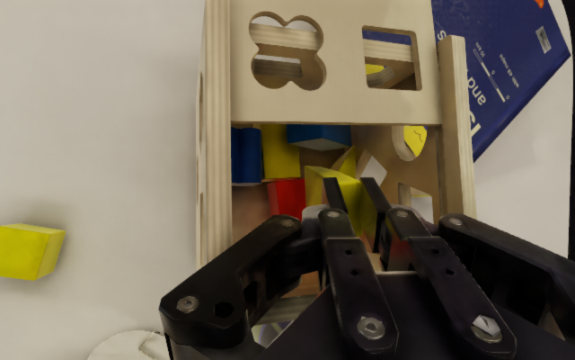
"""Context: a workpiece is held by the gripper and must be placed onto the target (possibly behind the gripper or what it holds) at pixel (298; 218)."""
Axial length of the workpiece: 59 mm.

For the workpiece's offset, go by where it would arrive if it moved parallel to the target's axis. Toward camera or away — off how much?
3.5 mm away from the camera.

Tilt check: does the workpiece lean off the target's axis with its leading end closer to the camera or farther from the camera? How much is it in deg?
4° farther

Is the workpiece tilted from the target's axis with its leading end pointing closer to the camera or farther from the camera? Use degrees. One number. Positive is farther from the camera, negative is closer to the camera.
4

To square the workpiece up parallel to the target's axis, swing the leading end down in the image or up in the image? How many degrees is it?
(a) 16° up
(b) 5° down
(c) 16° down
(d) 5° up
c

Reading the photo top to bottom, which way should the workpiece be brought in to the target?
Toward the bottom

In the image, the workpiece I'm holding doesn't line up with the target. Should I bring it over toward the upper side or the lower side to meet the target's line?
lower
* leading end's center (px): (314, 185)
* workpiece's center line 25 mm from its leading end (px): (327, 194)
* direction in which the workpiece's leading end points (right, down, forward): [-0.24, -0.20, 0.95]
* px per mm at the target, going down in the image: 1.3
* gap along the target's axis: 27.3 mm
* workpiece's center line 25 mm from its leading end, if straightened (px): (329, 182)
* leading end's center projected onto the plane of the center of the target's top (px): (300, 188)
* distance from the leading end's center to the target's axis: 22.9 mm
